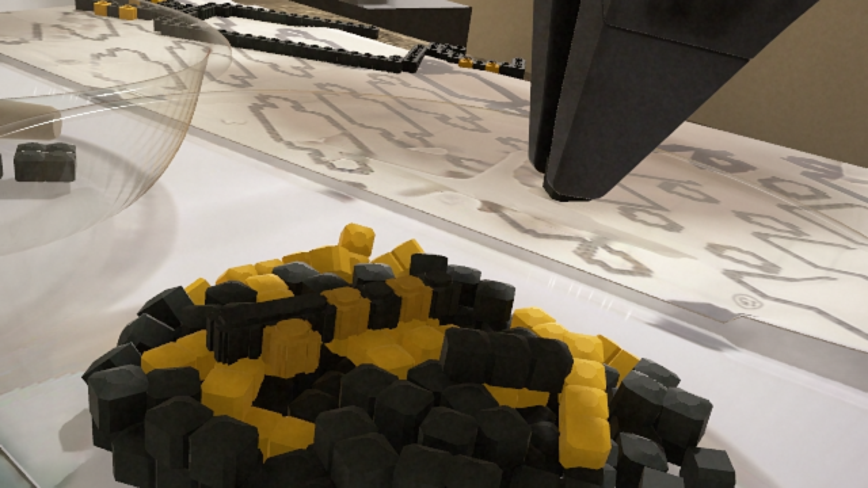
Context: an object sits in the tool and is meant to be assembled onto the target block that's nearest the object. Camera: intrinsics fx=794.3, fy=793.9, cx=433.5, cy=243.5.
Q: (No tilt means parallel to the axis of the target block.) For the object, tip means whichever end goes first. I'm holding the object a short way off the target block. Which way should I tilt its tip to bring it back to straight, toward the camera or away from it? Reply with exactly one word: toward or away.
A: toward

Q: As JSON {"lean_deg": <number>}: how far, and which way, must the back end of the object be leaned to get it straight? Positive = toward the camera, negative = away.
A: {"lean_deg": -4}

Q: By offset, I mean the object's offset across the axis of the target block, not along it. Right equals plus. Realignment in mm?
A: 3.4 mm

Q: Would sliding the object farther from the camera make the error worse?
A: Yes
